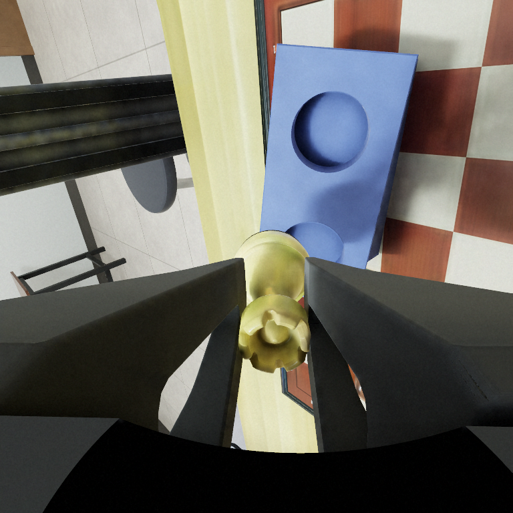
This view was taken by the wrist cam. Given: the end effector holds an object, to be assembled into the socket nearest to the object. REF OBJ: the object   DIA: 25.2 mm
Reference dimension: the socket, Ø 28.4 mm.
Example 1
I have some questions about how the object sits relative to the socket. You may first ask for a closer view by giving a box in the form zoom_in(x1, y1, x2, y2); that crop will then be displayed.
zoom_in(160, 70, 450, 360)
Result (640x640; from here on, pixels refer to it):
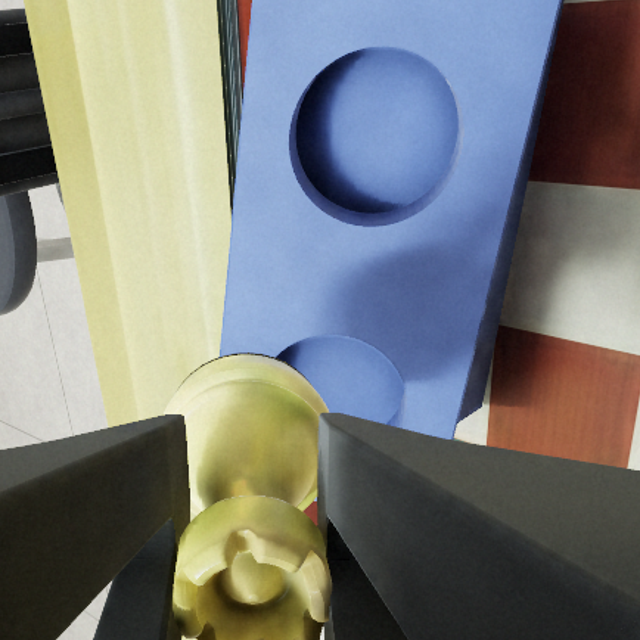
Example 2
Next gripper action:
Swing the object's tail end 10° left, pivoting on its leading end. Shift the object 13 mm right and 10 mm to the far side. Then push it straight in.
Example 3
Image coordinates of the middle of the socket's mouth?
(330,404)
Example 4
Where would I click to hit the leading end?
(245,425)
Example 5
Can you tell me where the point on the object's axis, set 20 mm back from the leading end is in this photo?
(248,496)
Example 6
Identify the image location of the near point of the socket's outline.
(349,336)
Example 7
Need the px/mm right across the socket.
5.2
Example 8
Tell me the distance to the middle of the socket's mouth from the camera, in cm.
15.6 cm
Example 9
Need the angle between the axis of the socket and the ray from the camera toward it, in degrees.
25°
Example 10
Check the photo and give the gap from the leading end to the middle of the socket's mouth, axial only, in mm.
36 mm
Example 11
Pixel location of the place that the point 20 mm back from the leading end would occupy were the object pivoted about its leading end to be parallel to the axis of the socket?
(220,494)
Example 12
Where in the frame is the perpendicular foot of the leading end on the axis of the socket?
(316,501)
